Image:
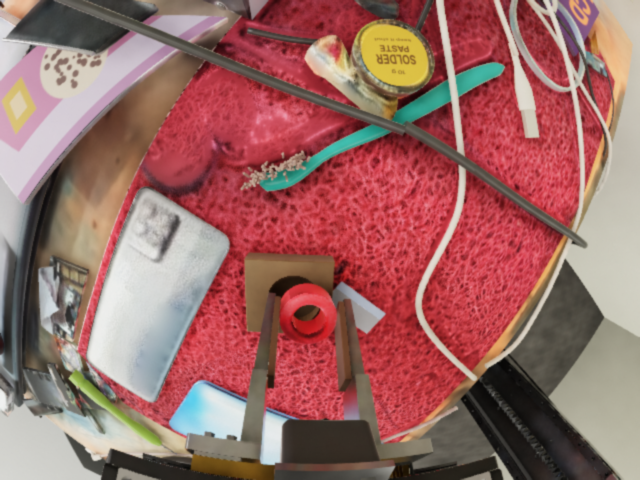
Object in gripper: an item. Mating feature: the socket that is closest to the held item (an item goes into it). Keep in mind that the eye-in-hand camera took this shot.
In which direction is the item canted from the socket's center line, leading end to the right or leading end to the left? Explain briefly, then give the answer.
Leading end at (305, 308)
10 mm back along its center line: (307, 315)
If it were straight, that would be at (306, 315)
The difference has a component of 1.6 px to the right
At about 1.85 px/mm, that's 1.6 / 1.85 = 0.9 mm
Its tail end leans asin(0.9 / 10) = 5° that way, so its leading end points to the left
So: Left

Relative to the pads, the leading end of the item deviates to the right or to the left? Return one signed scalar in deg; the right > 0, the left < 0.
-3

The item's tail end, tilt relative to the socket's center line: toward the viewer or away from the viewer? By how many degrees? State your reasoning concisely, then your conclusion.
If it were straight, the item would be seen about 25° from end-on
It's seen about 25° from end-on
Its tail end leans 25 - 25 = 0°
So: 0°
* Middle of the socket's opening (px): (293, 301)
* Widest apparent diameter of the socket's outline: 54 px
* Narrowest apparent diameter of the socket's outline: 48 px
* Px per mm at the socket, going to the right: 1.7
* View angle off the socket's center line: 24°
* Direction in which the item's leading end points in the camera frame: [-0.14, -0.20, 0.97]
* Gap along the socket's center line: 5.1 mm
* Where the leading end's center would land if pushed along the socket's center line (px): (305, 304)
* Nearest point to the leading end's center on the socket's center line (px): (293, 304)
